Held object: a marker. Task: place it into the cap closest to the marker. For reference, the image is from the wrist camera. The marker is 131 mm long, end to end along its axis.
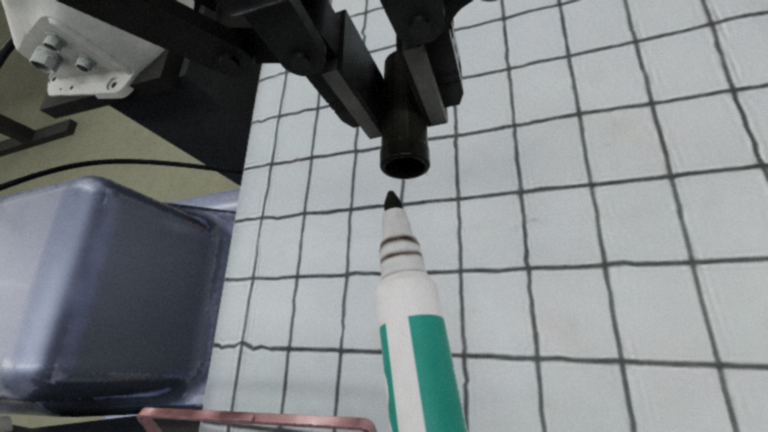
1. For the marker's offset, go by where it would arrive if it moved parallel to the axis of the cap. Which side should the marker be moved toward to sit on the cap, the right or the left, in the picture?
right
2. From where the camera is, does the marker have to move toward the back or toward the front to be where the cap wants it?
back
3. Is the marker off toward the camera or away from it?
toward
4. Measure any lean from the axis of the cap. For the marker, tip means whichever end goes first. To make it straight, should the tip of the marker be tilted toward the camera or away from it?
The tip should be tilted 9° toward the camera.
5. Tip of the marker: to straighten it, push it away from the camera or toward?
Toward
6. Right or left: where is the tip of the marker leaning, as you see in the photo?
left
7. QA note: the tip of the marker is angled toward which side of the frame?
Left
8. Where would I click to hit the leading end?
x=390, y=191
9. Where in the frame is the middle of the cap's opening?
x=405, y=168
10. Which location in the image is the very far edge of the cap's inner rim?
x=404, y=177
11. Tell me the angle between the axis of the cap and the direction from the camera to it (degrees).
60 degrees
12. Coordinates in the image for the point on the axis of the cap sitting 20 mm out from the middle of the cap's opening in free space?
x=406, y=226
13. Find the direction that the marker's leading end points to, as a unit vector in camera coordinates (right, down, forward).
[-0.12, -0.84, 0.53]
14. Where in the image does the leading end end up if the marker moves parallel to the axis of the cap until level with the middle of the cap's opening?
x=390, y=163
